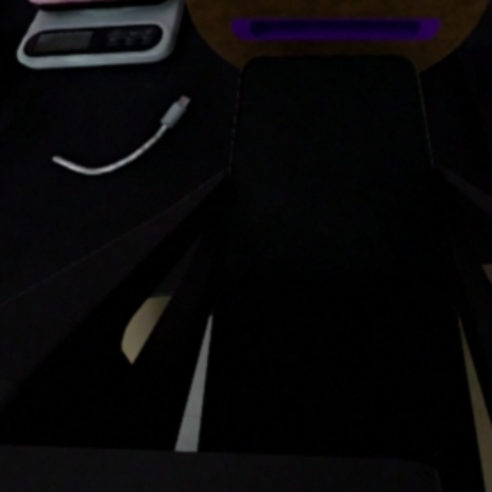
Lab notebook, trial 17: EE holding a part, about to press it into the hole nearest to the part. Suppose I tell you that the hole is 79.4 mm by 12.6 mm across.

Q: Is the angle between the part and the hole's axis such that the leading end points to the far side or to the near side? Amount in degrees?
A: 5° to the near side
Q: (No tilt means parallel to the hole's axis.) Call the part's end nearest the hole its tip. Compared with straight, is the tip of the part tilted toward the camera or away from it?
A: The tip is tilted 5° toward the camera.
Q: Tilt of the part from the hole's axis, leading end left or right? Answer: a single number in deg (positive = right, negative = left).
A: -1
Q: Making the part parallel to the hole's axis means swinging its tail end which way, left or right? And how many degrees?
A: 1° left
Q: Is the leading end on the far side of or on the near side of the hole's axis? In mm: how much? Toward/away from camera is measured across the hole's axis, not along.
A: 0.5 mm to the far side
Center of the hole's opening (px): [333, 29]
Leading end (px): [327, 57]
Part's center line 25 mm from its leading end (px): [329, 110]
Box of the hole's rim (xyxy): [250, 20, 420, 38]
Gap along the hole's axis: 15.2 mm
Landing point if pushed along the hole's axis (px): [327, 30]
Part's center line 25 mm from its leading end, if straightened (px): [328, 109]
